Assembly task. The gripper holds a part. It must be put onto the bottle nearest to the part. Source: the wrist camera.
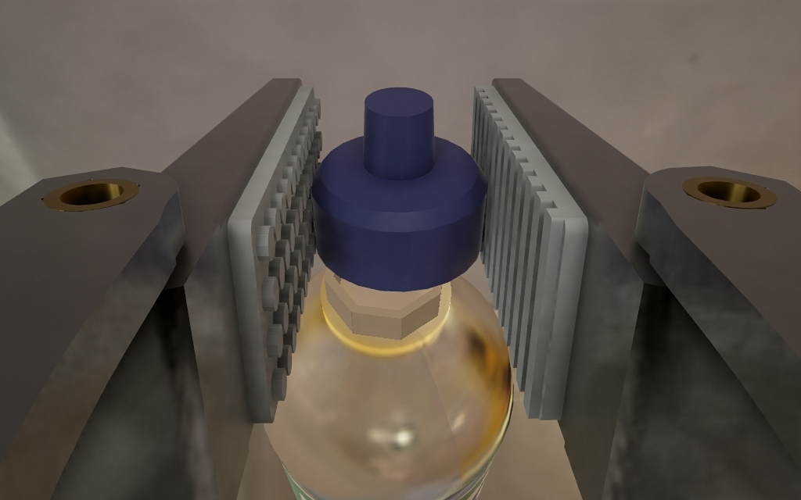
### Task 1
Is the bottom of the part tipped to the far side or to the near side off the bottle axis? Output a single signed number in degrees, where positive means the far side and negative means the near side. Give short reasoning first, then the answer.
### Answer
If it were straight, the part would be seen about 37° from end-on
It's seen about 53° from end-on
Its rear end leans 53 - 37 = 16° to the far side, so its bottom points to the near side
So: -16
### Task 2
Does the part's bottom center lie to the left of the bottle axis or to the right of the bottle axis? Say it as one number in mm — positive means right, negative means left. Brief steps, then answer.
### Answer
Bottom at (398, 237), bottle at (386, 266)
Gap along the axis ≈ 7.3 mm
Pushed straight on, it lands at (398, 265)
Its miss has a component of 11.9 px right
Scale that way ≈ 6.26 px/mm
Offset = 11.9 / 6.26 = 1.9 mm
So: 1.9
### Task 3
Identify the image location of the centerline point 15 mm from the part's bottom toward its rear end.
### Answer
(398, 149)
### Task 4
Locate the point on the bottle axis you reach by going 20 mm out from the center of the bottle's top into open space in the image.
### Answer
(385, 181)
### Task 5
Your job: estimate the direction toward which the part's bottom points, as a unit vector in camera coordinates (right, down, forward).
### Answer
[0.00, 0.79, 0.61]
